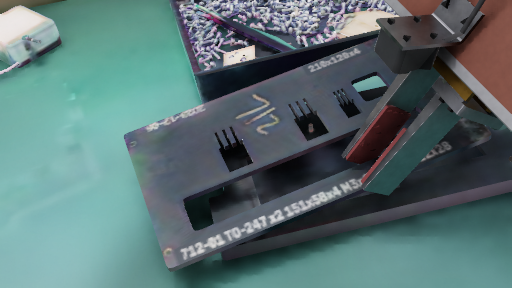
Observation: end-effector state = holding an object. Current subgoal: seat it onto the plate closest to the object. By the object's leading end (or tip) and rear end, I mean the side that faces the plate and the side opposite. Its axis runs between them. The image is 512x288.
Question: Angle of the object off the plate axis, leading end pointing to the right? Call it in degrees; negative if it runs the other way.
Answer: 3

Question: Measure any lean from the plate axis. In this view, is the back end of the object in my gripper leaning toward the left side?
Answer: Yes

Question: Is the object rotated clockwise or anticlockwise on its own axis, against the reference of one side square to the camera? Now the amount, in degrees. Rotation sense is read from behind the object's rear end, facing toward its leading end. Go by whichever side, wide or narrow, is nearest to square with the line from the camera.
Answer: Anticlockwise, 16°
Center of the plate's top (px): (355, 148)

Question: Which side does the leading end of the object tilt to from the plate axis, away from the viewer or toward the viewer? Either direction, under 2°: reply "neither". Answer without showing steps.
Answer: Away

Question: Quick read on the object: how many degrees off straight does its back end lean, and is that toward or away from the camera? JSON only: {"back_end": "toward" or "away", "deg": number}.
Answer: {"back_end": "toward", "deg": 6}
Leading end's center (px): (296, 138)

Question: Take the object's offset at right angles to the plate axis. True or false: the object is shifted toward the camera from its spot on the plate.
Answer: True
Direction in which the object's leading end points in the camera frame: [0.16, 0.67, 0.73]

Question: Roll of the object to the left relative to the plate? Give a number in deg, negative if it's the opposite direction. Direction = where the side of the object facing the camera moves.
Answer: -8

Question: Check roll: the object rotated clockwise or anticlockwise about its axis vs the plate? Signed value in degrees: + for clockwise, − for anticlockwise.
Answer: -8
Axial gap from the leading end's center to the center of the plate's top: 21.4 mm
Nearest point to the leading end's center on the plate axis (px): (354, 124)
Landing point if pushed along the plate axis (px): (299, 162)

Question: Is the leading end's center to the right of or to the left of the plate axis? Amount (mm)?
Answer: Left, 38.6 mm

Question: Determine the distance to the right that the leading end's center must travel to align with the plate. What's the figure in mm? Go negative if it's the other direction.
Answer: 38.6
